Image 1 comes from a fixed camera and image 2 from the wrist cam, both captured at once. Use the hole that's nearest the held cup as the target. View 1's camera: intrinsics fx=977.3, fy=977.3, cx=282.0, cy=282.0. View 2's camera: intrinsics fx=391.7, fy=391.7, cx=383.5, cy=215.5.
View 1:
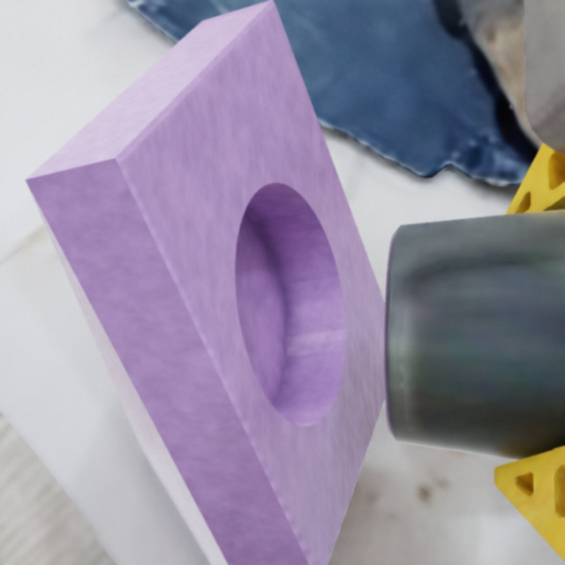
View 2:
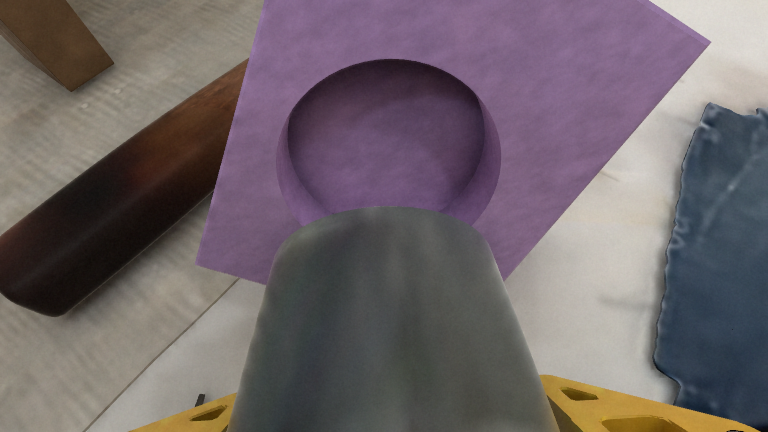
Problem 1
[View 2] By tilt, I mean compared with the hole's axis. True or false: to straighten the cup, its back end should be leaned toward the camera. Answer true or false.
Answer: true
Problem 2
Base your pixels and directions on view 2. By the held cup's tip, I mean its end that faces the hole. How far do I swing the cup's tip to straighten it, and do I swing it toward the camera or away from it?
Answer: 17.5°, away from the camera
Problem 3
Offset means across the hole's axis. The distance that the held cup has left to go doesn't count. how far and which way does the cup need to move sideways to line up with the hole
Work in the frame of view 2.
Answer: 3.2 mm right
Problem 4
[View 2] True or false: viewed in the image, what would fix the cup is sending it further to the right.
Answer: True
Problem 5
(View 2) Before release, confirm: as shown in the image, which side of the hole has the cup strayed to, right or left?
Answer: Left
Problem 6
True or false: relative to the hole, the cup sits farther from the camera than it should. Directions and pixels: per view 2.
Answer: True
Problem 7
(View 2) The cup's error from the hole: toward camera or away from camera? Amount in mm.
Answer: Away from camera, 14.9 mm.
